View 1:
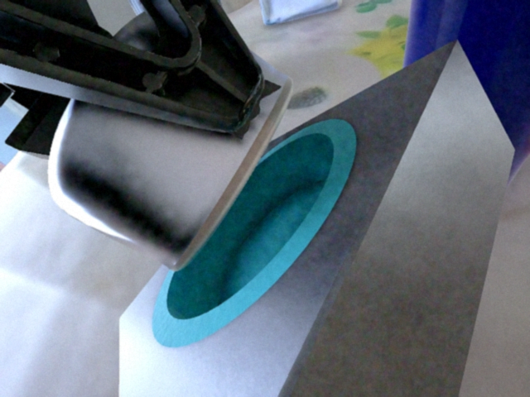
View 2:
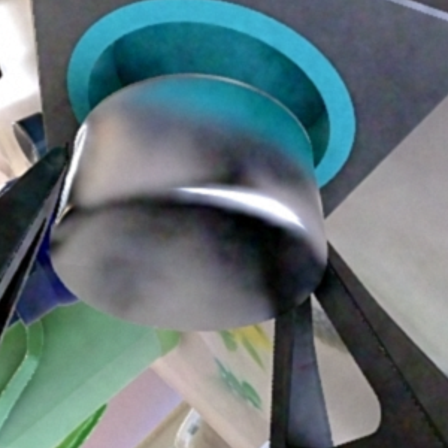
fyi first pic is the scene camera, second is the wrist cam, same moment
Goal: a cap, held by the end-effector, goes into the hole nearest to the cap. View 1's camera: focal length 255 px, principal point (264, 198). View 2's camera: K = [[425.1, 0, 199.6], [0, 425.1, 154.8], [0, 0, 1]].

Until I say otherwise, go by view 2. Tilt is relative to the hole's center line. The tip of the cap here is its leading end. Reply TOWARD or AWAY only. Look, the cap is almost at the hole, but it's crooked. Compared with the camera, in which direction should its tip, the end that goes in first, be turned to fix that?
TOWARD
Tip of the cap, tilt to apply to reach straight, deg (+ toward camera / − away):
8°
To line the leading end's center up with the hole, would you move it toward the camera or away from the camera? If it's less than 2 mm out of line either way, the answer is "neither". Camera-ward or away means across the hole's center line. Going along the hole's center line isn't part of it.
toward
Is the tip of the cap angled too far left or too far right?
Too far left
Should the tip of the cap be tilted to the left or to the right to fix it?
The tip should be tilted to the right.
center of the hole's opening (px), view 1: (242, 212)
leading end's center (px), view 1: (234, 176)
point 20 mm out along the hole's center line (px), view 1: (196, 171)
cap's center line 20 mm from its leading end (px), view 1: (181, 144)
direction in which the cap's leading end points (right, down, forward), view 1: [0.83, 0.50, 0.23]
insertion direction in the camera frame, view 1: [0.69, 0.65, 0.33]
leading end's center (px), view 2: (193, 168)
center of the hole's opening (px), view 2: (203, 128)
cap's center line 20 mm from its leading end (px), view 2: (190, 221)
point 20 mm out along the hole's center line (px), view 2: (187, 180)
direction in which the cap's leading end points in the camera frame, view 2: [0.03, -0.70, 0.71]
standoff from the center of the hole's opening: 10 mm
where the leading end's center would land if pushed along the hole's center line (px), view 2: (200, 145)
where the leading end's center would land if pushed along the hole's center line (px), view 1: (254, 194)
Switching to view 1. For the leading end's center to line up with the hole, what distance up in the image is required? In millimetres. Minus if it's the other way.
-7
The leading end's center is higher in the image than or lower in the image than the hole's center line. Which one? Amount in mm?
higher, 7 mm
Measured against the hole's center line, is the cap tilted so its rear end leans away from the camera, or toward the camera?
away
